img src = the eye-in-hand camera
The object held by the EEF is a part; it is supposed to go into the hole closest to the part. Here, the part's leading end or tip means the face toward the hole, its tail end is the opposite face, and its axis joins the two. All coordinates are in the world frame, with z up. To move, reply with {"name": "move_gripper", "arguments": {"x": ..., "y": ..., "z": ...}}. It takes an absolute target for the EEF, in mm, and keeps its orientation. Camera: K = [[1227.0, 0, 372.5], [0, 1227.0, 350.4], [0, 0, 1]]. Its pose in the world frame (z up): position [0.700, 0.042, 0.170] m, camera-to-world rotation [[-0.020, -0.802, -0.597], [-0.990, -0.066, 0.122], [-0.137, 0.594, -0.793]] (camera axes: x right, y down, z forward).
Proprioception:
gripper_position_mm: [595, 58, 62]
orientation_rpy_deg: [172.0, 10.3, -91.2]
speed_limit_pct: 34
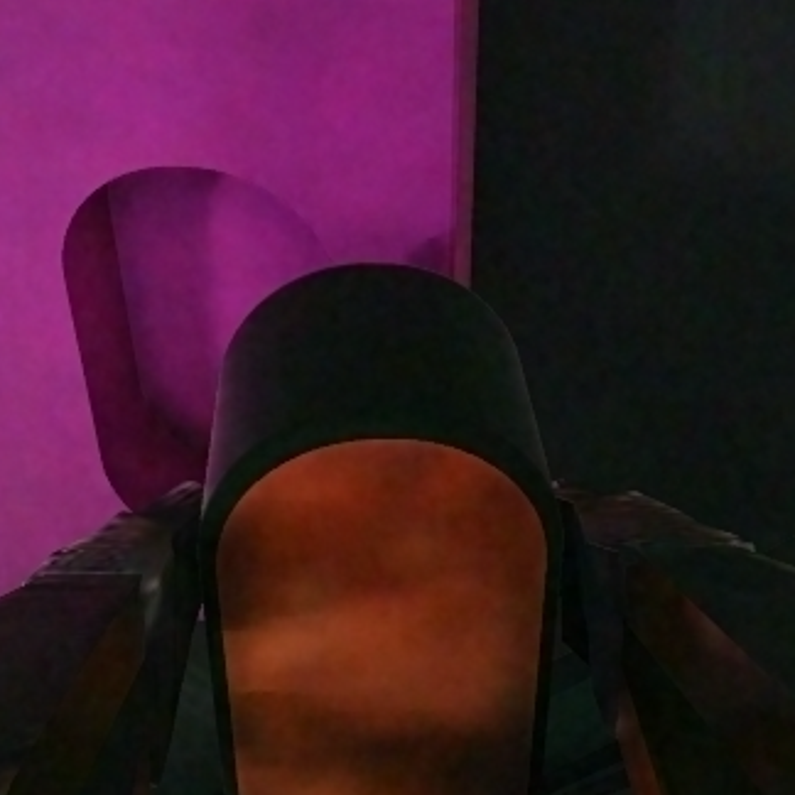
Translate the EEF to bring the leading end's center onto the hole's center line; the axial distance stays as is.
{"name": "move_gripper", "arguments": {"x": 596, "y": 84, "z": 62}}
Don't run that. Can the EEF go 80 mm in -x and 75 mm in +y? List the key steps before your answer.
Now at [595, 58, 62]
Move by [-80, 75, 0]
x: 595 - 80 = 515
y: 58 + 75 = 133
z: 62 + 0 = 62
Answer: {"name": "move_gripper", "arguments": {"x": 515, "y": 133, "z": 62}}
